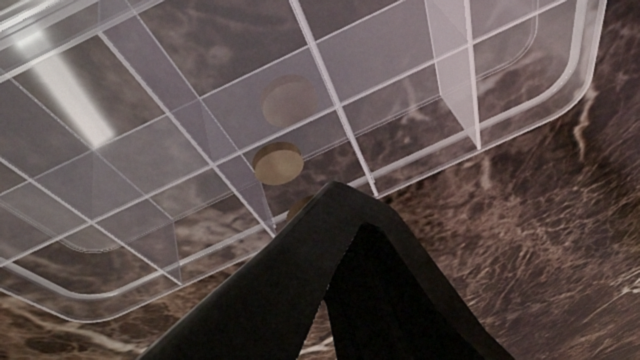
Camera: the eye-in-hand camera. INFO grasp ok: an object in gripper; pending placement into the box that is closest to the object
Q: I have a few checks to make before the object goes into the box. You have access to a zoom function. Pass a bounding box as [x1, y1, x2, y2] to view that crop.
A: [170, 50, 450, 330]
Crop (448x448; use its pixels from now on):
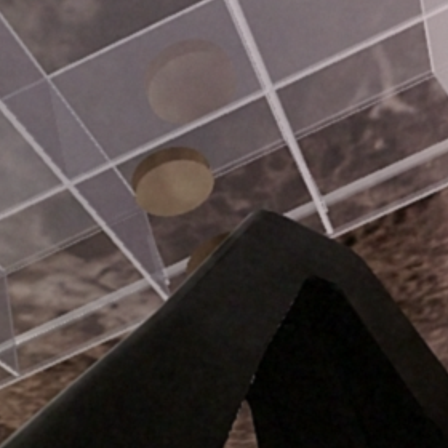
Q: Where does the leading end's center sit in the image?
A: [228, 254]
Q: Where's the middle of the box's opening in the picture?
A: [215, 212]
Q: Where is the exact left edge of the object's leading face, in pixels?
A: [185, 269]
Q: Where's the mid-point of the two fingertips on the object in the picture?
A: [279, 275]
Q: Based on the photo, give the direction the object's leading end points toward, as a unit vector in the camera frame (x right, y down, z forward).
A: [-0.26, -0.69, 0.68]
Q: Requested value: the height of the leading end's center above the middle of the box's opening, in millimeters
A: 2.5
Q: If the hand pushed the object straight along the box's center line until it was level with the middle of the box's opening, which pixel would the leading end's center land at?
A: [222, 240]
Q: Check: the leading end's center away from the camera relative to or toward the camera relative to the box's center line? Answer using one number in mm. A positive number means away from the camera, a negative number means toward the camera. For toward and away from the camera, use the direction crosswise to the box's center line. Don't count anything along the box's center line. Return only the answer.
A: +6.0
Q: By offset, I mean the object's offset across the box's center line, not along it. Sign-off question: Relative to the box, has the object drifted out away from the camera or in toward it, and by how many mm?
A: Out away from the camera, 6.0 mm
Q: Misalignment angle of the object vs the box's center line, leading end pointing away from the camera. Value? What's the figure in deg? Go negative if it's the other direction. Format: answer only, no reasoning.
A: +4
